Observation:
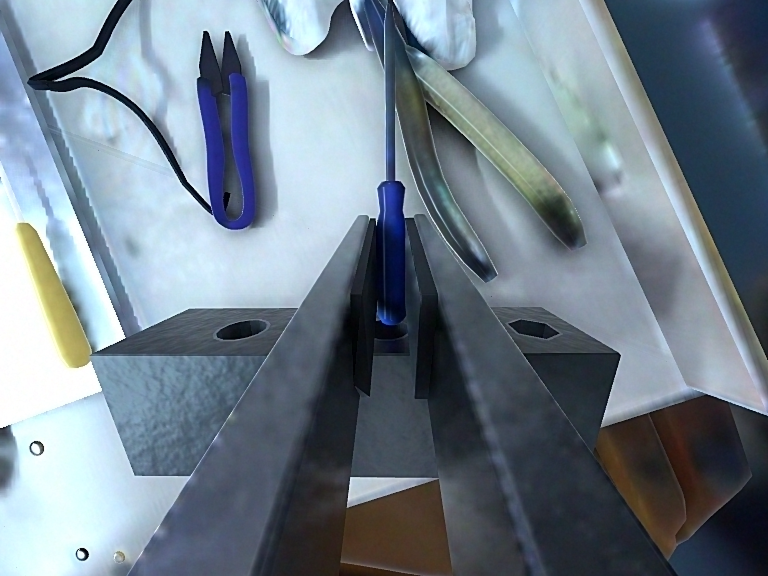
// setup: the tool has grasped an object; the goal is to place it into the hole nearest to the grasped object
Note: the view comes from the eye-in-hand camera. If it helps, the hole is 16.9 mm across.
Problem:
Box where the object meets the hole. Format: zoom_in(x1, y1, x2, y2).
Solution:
zoom_in(300, 200, 470, 370)
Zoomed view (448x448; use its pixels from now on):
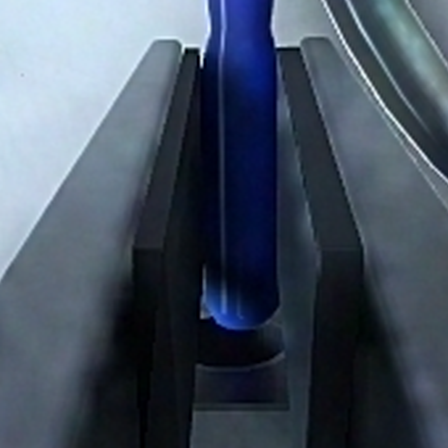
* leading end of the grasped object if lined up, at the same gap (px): (227, 334)
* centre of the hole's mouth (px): (227, 339)
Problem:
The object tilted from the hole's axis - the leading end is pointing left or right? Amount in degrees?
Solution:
0 deg
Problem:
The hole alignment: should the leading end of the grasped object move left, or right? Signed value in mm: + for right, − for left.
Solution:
-2.2
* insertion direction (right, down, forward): [0.01, 0.96, 0.28]
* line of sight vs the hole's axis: 65 deg
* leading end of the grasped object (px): (242, 318)
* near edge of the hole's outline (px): (226, 368)
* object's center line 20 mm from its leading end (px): (241, 186)
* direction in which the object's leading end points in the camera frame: [0.01, 0.96, 0.29]
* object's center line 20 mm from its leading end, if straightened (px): (242, 186)
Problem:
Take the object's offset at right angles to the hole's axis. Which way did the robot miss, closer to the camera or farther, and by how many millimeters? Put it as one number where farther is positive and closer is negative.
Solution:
+5.4 mm
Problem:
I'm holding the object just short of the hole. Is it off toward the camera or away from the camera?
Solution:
It's off away from the camera.
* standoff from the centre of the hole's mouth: 0.8 mm
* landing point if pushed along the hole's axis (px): (242, 323)
